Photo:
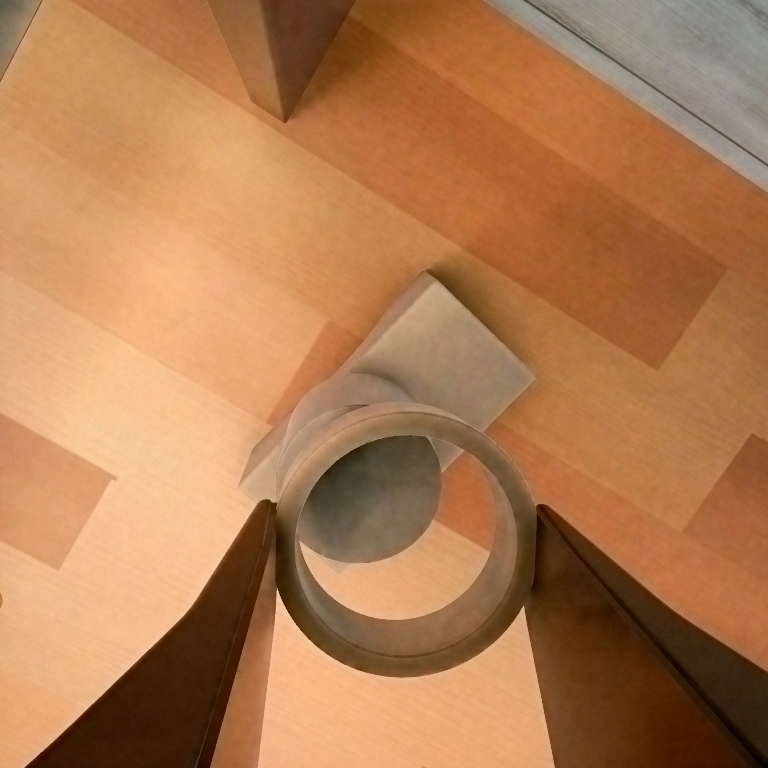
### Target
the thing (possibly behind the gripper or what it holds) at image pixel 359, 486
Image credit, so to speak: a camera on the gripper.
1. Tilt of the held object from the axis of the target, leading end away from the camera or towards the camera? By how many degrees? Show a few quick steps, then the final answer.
Leading end at (397, 522)
10 mm back along its center line: (403, 537)
If it were straight, that would be at (401, 546)
The difference has a component of 7.8 px towards the camera
At about 6.1 px/mm, that's 7.8 / 6.1 = 1.3 mm
Its back end leans asin(1.3 / 10) = 7° that way, so its leading end points away from the camera
Final answer: 7° away
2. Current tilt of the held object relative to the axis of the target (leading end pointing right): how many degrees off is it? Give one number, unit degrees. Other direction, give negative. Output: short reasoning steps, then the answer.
Leading end at (397, 522)
10 mm back along its center line: (403, 537)
If it were straight, that would be at (401, 546)
The difference has a component of 3.1 px right
At about 6.5 px/mm, that's 3.1 / 6.5 = 0.5 mm
Its back end leans asin(0.5 / 10) = 3° that way, so its leading end points left
Final answer: -3
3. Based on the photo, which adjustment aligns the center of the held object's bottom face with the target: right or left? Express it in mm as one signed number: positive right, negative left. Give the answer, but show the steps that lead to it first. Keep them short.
Leading end at (397, 522), target at (359, 486)
Gap along the axis ≈ 6.0 mm
Pushed straight on, it lands at (395, 509)
Its miss has a component of 33.5 px right
Scale that way ≈ 5.81 px/mm
Offset = 33.5 / 5.81 = 5.8 mm
Final answer: -5.8
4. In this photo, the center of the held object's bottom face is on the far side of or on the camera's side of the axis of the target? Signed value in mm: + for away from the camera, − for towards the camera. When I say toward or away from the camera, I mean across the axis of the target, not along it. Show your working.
Leading end at (397, 522), target at (359, 486)
Gap along the axis ≈ 6.0 mm
Pushed straight on, it lands at (395, 509)
Its miss has a component of 27.2 px away from the camera
Scale that way ≈ 5.52 px/mm
Offset = 27.2 / 5.52 = 4.9 mm
Final answer: 4.9
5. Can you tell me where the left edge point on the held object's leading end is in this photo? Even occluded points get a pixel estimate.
(276, 537)
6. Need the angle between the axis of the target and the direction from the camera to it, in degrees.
19
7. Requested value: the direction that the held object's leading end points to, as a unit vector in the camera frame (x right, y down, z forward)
[-0.08, -0.07, 0.99]
